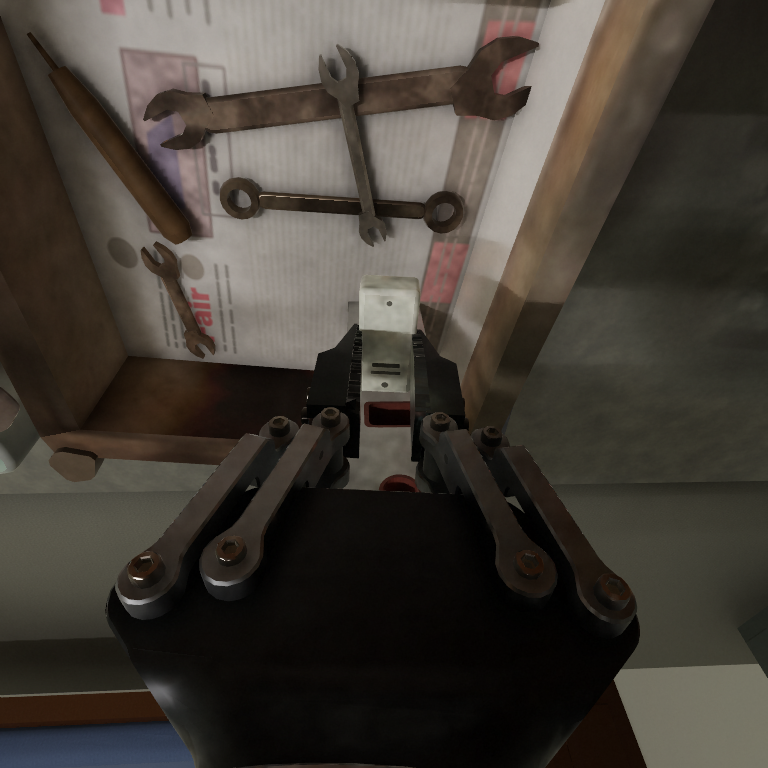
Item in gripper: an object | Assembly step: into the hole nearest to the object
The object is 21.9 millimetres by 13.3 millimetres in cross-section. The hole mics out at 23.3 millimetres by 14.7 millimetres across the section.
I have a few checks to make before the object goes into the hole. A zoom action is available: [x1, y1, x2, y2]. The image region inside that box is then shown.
[260, 250, 500, 490]
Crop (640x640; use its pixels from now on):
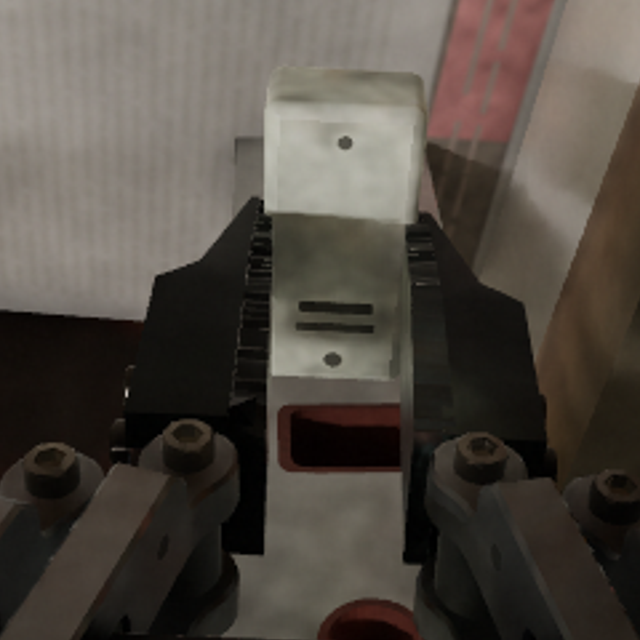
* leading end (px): (332, 356)
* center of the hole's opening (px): (355, 437)
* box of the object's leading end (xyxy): [262, 328, 399, 385]
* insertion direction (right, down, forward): [-0.04, 0.76, 0.65]
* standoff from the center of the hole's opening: 23.6 mm
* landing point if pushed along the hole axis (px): (327, 459)

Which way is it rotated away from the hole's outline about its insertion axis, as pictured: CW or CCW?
CW

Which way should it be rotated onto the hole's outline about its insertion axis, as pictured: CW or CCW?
CCW

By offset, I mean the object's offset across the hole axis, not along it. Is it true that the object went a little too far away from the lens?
No
